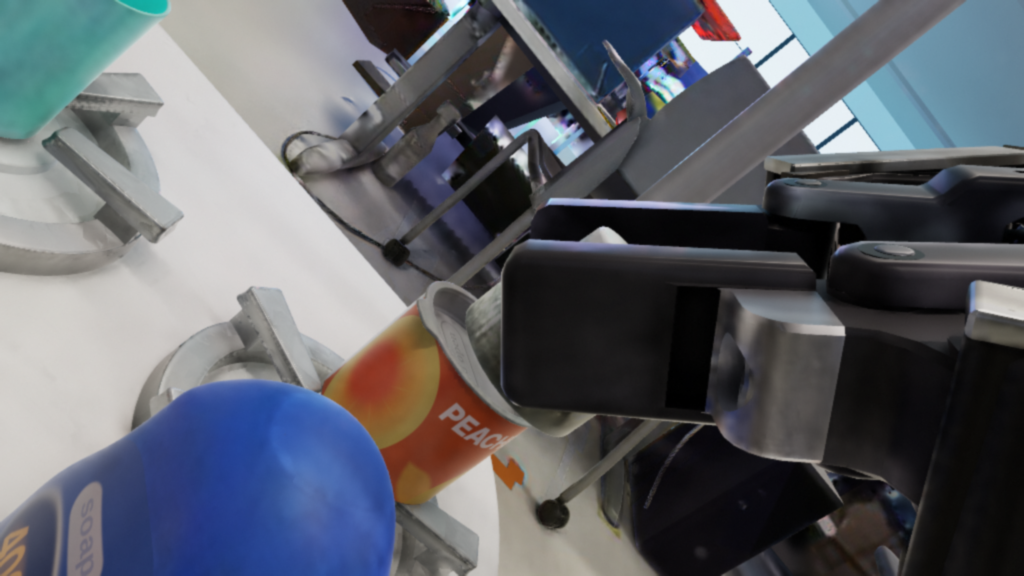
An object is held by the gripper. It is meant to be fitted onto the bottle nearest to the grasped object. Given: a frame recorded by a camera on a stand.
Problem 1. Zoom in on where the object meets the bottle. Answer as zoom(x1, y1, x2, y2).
zoom(260, 236, 600, 576)
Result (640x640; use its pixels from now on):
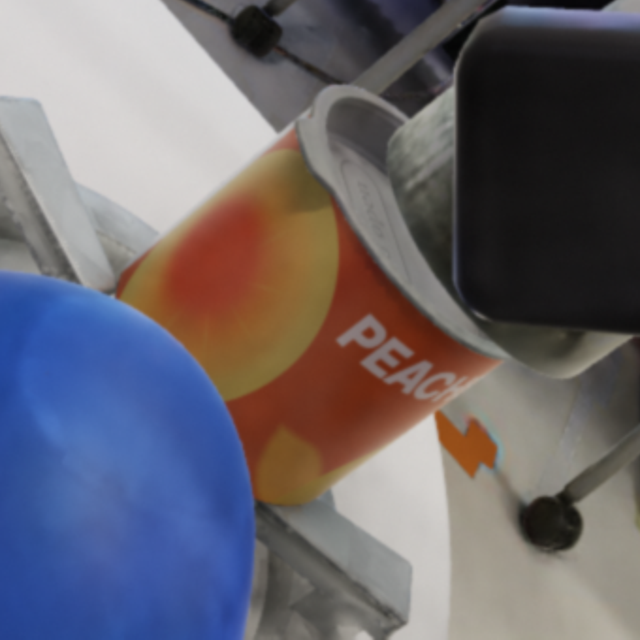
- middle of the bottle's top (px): (183, 428)
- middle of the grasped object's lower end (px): (487, 250)
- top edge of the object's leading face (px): (397, 130)
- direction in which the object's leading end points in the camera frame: [-0.75, 0.59, 0.30]
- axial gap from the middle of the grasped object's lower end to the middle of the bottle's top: 31 mm
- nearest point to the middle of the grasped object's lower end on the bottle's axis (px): (446, 230)
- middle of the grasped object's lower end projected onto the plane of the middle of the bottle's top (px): (231, 439)

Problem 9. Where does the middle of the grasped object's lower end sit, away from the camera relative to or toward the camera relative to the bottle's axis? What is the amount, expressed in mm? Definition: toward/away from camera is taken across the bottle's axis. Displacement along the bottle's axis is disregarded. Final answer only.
away, 5 mm

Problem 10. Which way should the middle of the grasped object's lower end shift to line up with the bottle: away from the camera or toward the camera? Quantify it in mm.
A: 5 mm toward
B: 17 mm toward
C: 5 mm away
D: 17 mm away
A

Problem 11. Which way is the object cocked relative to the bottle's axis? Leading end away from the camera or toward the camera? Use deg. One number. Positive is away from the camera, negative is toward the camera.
1

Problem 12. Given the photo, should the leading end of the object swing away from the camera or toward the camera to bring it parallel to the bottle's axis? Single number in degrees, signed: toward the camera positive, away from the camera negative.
1
